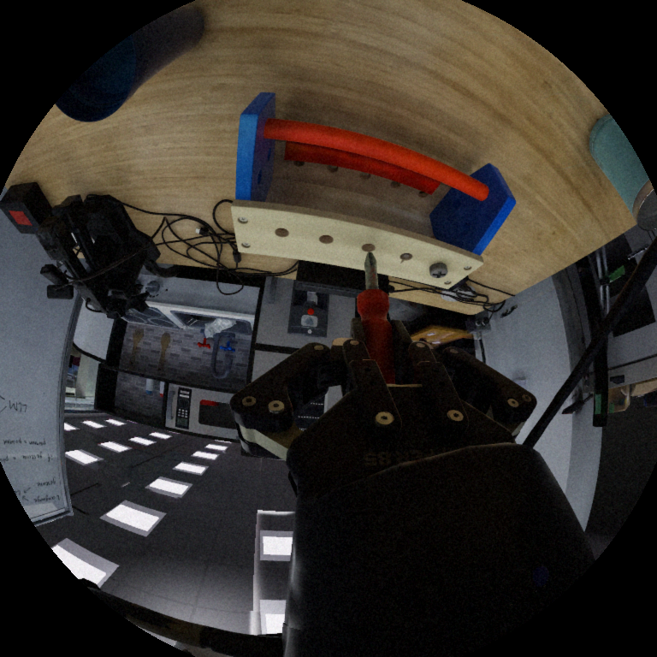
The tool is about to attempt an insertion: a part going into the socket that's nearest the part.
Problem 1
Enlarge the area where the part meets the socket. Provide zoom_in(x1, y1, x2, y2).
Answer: zoom_in(300, 210, 400, 310)
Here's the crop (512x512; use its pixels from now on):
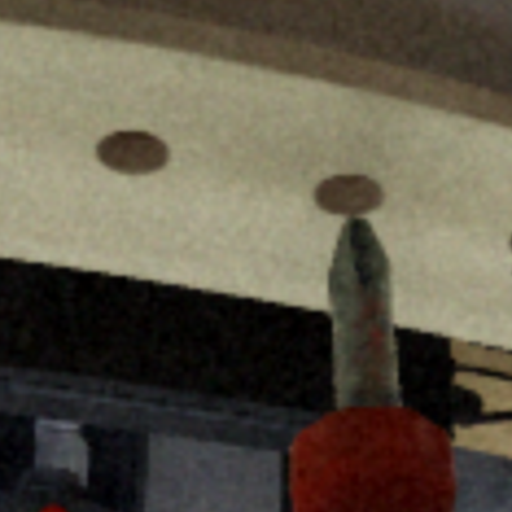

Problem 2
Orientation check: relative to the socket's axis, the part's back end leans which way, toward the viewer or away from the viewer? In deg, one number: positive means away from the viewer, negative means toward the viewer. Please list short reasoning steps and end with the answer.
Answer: If it were straight, the part would be seen about 55° from end-on
It's seen about 42° from end-on
Its back end leans 55 - 42 = 13° toward the viewer, so its leading end points away from the viewer
So: -13

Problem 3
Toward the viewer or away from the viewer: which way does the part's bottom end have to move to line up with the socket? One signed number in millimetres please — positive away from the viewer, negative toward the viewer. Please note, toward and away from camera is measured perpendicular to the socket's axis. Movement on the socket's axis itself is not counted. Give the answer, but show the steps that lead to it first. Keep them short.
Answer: Leading end at (355, 224), socket at (348, 196)
Gap along the axis ≈ 9.0 mm
Pushed straight in, it lands at (354, 183)
Its miss has a component of 12.3 px toward the viewer
Scale that way ≈ 3.26 px/mm
Offset = 12.3 / 3.26 = 3.8 mm
So: 3.8

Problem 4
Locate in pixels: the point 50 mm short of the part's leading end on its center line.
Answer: (370, 445)

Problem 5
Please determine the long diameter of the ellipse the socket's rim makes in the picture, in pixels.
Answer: 66 px

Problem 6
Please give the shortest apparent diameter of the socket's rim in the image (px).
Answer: 39 px

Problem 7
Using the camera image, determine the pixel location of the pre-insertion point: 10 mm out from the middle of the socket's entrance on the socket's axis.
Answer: (349, 240)

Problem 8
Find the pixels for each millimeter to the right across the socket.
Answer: 5.5

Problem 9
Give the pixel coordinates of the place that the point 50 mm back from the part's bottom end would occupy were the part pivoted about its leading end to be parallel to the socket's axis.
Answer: (359, 481)

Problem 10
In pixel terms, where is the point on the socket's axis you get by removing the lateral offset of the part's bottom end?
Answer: (349, 236)
